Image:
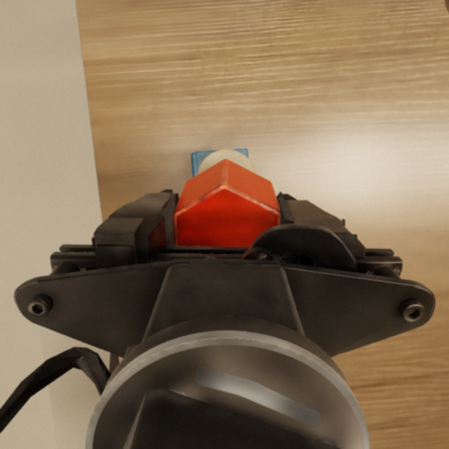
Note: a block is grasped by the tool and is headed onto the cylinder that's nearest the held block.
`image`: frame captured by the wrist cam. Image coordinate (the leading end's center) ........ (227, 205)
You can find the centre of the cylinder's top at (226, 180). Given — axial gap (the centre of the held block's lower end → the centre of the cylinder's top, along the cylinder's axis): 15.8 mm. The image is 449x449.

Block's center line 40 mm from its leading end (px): (225, 242)
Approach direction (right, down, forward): [-0.04, -0.16, 0.99]
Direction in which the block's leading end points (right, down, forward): [0.03, -0.37, 0.93]
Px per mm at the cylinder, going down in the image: 2.1
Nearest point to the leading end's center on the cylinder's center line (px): (228, 181)
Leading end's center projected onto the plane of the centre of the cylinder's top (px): (226, 201)
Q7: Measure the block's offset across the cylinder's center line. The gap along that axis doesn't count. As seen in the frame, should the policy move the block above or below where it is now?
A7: Above
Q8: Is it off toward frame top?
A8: No
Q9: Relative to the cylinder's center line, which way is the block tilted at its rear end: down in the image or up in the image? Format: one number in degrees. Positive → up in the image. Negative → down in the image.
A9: -13
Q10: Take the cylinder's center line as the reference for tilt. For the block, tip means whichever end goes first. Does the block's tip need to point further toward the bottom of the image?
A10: Yes
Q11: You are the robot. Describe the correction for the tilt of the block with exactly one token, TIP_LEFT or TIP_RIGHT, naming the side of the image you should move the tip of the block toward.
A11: TIP_LEFT
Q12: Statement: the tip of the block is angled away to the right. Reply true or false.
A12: true
